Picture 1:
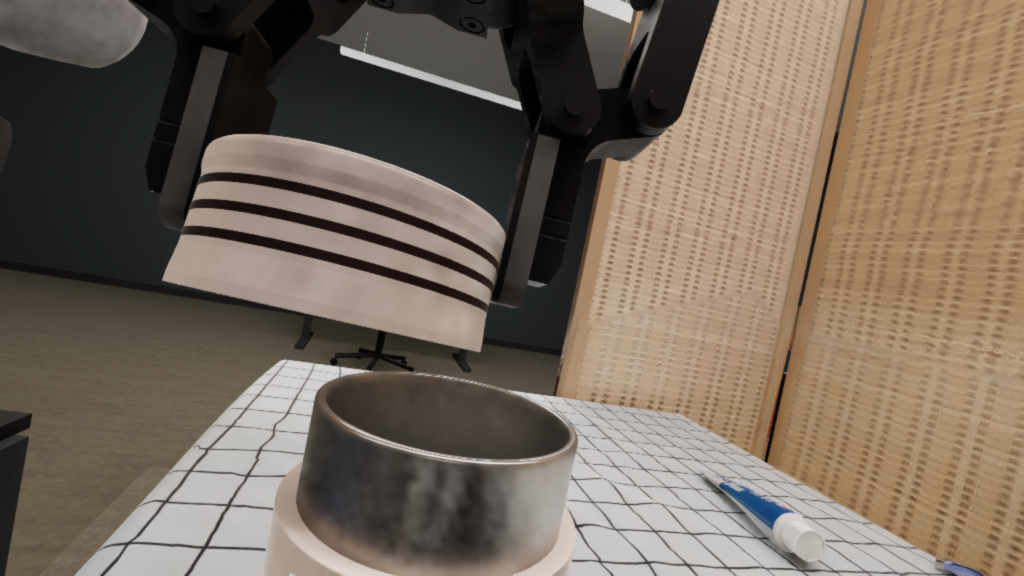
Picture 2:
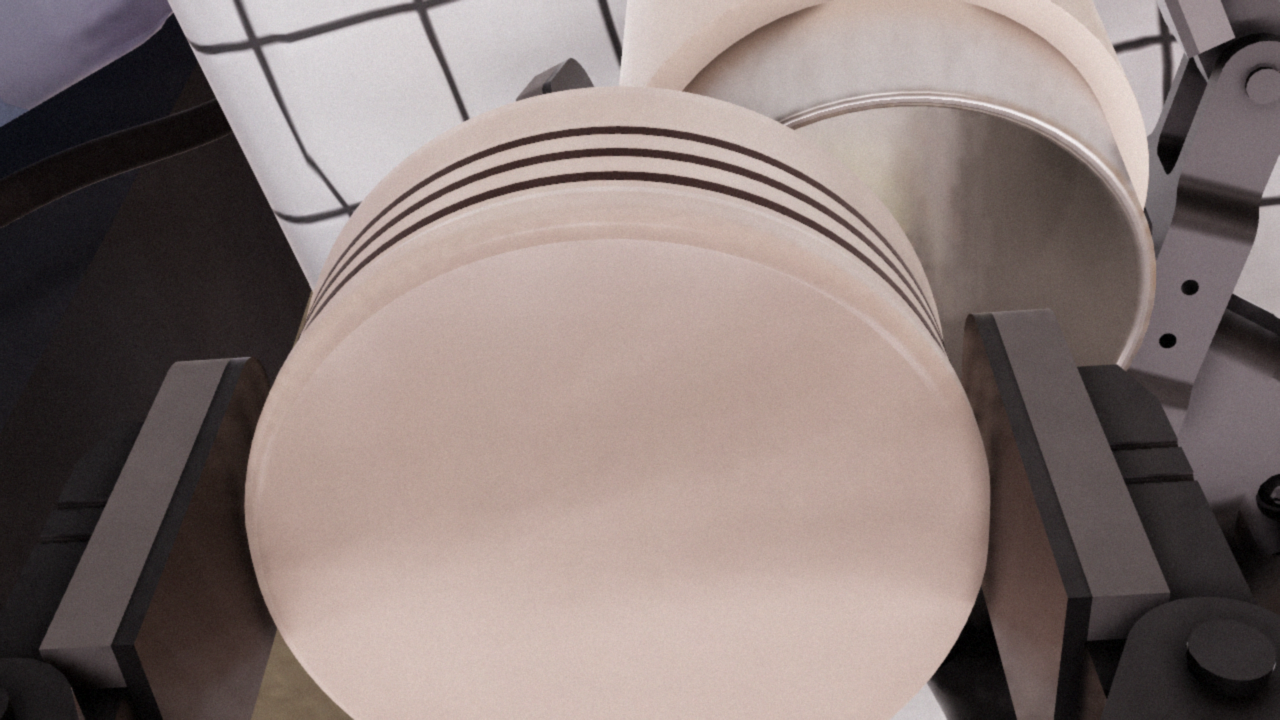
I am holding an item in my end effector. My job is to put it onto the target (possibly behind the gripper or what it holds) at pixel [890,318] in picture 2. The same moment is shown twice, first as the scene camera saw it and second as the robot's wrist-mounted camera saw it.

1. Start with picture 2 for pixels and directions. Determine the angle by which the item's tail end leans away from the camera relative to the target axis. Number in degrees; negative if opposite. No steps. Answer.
-10

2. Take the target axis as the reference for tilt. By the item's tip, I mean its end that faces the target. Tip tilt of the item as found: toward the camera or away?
As found, the tip is tilted 10° away from the camera.

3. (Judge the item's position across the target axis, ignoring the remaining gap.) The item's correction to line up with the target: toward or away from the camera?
Away

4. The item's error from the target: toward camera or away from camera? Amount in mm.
Toward camera, 3.4 mm.

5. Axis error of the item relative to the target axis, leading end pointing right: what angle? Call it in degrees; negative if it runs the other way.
-2
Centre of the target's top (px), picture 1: (451, 406)
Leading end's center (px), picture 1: (337, 320)
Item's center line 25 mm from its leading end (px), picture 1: (367, 210)
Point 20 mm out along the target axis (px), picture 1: (470, 315)
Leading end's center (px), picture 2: (623, 387)
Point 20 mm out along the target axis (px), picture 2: (910, 448)
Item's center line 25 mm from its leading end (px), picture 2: (618, 541)
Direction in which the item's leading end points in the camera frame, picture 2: [0.01, -0.51, 0.86]
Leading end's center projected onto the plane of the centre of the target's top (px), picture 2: (628, 306)
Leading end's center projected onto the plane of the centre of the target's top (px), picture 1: (325, 379)

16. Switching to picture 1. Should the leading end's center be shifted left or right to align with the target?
Right
